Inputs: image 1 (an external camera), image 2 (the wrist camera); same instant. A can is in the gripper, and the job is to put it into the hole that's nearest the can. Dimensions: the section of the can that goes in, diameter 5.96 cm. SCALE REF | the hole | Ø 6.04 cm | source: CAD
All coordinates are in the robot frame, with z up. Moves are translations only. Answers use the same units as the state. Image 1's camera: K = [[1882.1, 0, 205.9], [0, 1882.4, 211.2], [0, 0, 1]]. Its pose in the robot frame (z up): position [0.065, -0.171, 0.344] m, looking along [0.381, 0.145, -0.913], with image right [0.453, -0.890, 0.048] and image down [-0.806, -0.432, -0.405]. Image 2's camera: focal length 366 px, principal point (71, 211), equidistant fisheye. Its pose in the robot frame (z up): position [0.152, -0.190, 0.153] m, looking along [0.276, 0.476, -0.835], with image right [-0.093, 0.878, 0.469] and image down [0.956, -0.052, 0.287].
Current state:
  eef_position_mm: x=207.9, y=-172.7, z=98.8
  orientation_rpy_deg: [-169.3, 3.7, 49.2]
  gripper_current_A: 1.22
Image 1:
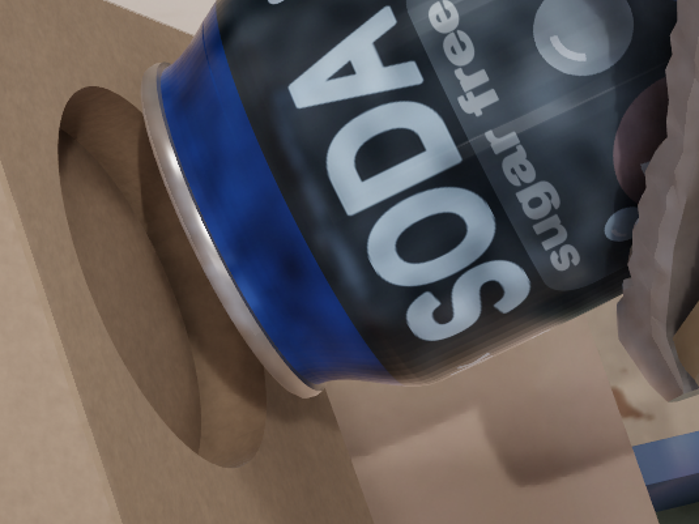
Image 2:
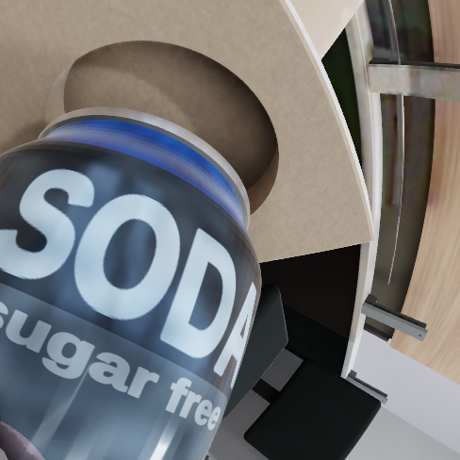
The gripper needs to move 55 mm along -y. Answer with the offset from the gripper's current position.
x=0.0, y=-55.0, z=0.0
